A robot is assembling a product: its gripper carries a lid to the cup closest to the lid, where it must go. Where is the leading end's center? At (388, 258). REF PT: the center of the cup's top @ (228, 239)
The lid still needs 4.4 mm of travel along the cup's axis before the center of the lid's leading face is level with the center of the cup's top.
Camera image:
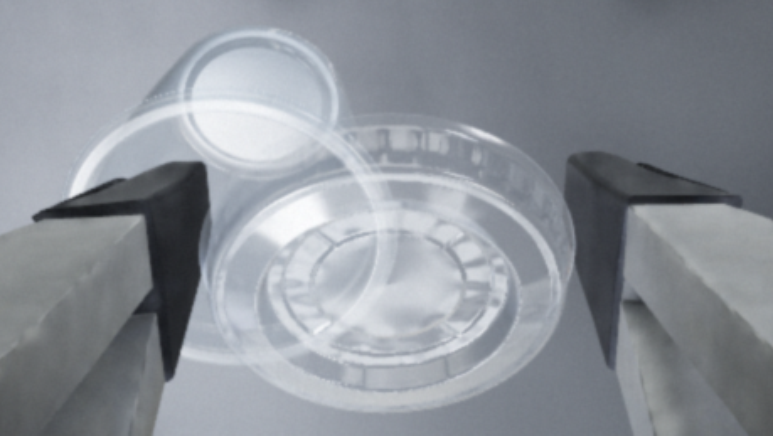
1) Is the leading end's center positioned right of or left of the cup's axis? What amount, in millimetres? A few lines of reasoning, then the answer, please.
Leading end at (388, 258), cup at (228, 239)
Gap along the axis ≈ 4.4 mm
Pushed straight on, it lands at (388, 238)
Its miss has a component of 158.4 px right
Scale that way ≈ 7.8 px/mm
Offset = 158.4 / 7.8 = 20.3 mm
=> 20.3 mm right
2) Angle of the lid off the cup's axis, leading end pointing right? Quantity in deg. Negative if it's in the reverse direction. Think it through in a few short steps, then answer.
Leading end at (388, 258)
10 mm back along its center line: (389, 319)
If it were straight, that would be at (386, 310)
The difference has a component of 3.8 px right
At about 8.38 px/mm, that's 3.8 / 8.38 = 0.5 mm
Its rear end leans asin(0.5 / 10) = 3° that way, so its leading end points left
=> -3
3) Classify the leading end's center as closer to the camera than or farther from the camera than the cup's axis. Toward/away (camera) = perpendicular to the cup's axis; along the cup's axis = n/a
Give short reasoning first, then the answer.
Leading end at (388, 258), cup at (228, 239)
Gap along the axis ≈ 4.4 mm
Pushed straight on, it lands at (388, 238)
Its miss has a component of 18.5 px closer to the camera
Scale that way ≈ 6.32 px/mm
Offset = 18.5 / 6.32 = 2.9 mm
=> Closer
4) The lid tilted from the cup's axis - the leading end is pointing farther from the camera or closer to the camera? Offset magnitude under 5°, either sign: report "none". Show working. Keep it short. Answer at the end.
Leading end at (388, 258)
10 mm back along its center line: (389, 319)
If it were straight, that would be at (386, 310)
The difference has a component of 9.8 px farther from the camera
At about 6.63 px/mm, that's 9.8 / 6.63 = 1.5 mm
Its rear end leans asin(1.5 / 10) = 9° that way, so its leading end points closer to the camera
=> Closer
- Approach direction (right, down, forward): [-0.01, -0.48, 0.88]
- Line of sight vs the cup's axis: 37°
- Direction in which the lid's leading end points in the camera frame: [-0.04, -0.61, 0.79]
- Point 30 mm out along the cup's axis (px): (194, 405)
